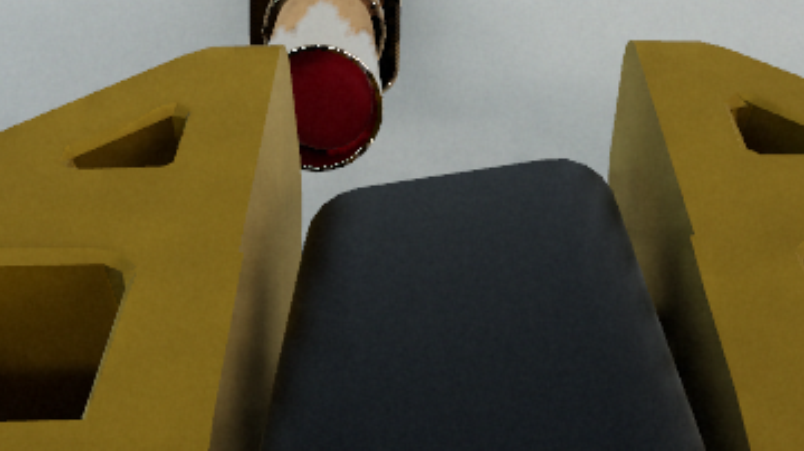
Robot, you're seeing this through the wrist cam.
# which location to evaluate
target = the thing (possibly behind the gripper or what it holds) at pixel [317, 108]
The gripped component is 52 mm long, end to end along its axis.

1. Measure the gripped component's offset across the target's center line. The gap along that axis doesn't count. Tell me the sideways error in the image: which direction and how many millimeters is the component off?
Right, 8.0 mm
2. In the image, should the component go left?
Yes
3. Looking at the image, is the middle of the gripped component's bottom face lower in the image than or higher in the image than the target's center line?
Lower
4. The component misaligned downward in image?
Yes
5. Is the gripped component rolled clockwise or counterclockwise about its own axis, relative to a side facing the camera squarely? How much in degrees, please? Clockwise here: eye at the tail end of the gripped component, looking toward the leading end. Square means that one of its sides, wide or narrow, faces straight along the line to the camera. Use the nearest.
5° counterclockwise
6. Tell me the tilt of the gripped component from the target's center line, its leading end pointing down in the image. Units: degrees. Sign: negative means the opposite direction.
-6
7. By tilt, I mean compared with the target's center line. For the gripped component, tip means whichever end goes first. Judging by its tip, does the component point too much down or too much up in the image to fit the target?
up
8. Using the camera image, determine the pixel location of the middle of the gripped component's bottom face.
(475, 316)
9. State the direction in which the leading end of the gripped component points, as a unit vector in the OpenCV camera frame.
[-0.04, -0.27, 0.96]
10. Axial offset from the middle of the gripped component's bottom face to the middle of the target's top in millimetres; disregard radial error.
Can't tell exactly from nearly end-on: roughly 23 to 34 mm. A side view would settle it.
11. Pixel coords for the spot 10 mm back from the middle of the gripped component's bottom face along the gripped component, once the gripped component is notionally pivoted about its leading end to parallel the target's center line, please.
(500, 408)
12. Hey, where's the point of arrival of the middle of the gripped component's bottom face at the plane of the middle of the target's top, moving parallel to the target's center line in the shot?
(432, 153)
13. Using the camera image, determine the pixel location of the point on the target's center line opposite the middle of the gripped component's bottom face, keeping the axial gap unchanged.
(304, 253)
